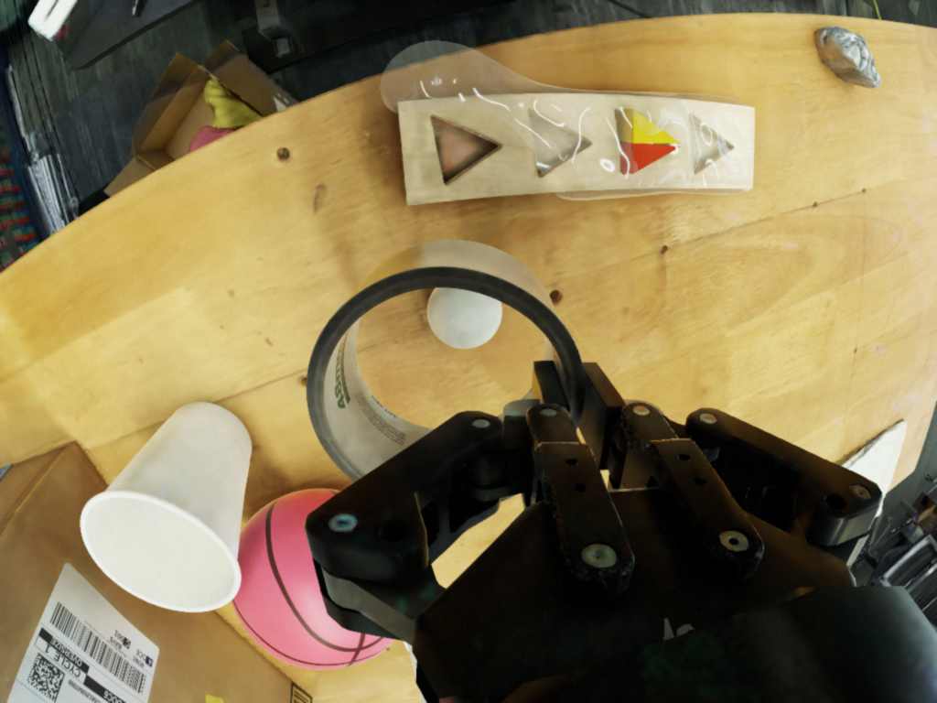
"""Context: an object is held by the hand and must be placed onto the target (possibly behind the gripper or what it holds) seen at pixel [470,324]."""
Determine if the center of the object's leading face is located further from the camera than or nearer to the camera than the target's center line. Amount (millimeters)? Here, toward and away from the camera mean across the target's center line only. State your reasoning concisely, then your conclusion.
Leading end at (447, 347), target at (470, 324)
Gap along the axis ≈ 40.1 mm
Pushed straight on, it lands at (437, 313)
Its miss has a component of 21.8 px nearer to the camera
Scale that way ≈ 1.89 px/mm
Offset = 21.8 / 1.89 = 11.5 mm
=> nearer, 11.5 mm
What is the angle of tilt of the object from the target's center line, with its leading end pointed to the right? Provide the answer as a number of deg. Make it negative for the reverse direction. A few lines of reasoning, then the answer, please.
Leading end at (447, 347)
30 mm back along its center line: (443, 379)
If it were straight, that would be at (458, 381)
The difference has a component of 13.2 px to the left
At about 2.83 px/mm, that's 13.2 / 2.83 = 4.7 mm
Its tail end leans asin(4.7 / 30) = 9° that way, so its leading end points to the right
=> +9
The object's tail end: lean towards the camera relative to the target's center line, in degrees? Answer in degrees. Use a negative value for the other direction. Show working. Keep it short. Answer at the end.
Leading end at (447, 347)
30 mm back along its center line: (443, 379)
If it were straight, that would be at (458, 381)
The difference has a component of 7.3 px nearer to the camera
At about 2.48 px/mm, that's 7.3 / 2.48 = 2.9 mm
Its tail end leans asin(2.9 / 30) = 6° that way, so its leading end points further from the camera
=> +6
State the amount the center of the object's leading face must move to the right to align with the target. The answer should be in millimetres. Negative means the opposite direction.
+13.2
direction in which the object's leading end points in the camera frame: [0.02, -0.38, 0.92]
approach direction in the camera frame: [-0.16, -0.41, 0.90]
